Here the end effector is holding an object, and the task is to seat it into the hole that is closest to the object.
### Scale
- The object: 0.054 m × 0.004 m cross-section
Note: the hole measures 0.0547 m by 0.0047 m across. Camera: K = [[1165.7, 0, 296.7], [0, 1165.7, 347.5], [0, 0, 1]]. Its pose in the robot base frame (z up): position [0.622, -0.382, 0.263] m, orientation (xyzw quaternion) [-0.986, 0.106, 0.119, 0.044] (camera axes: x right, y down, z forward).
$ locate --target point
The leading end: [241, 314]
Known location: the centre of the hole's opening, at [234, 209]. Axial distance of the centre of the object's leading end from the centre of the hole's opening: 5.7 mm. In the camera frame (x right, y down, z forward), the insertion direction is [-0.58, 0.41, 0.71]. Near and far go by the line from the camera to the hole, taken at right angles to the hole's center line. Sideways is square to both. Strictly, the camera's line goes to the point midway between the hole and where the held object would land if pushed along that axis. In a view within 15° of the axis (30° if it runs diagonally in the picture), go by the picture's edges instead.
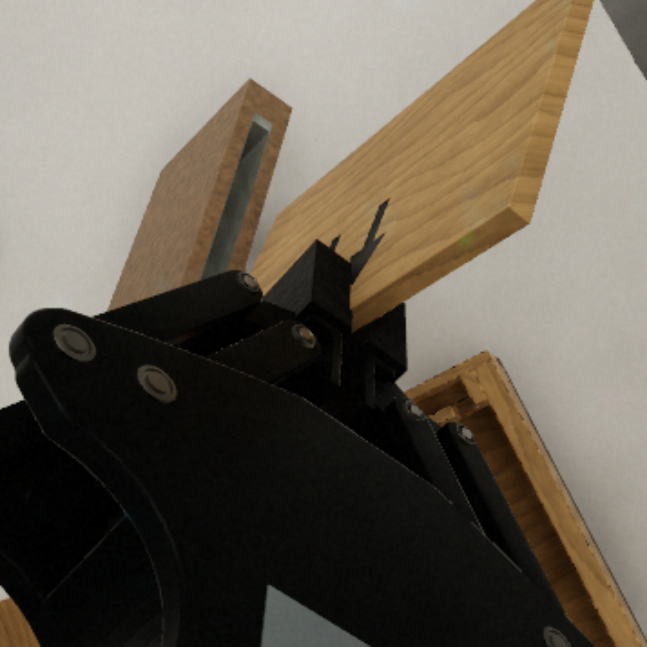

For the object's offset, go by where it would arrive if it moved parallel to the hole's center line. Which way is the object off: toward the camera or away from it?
Toward the camera, 24.7 mm.

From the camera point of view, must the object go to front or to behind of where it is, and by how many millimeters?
To behind, 24.7 mm

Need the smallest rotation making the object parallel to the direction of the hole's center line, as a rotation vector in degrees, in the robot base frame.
[-3, 5, 2]

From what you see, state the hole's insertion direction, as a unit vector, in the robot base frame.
[-0.80, -0.21, -0.57]

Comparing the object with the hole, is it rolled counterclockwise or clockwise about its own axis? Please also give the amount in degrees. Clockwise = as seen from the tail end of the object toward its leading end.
5° clockwise

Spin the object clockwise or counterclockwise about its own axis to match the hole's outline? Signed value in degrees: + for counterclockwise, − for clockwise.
5
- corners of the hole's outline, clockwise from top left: [253, 120], [269, 131], [213, 309], [194, 297]
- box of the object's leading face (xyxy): [183, 215, 291, 427]
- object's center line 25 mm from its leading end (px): [309, 264]
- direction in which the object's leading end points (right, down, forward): [-0.53, 0.34, 0.77]
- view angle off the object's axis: 38°
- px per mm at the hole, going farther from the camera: 3.2
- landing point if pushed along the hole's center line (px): [225, 326]
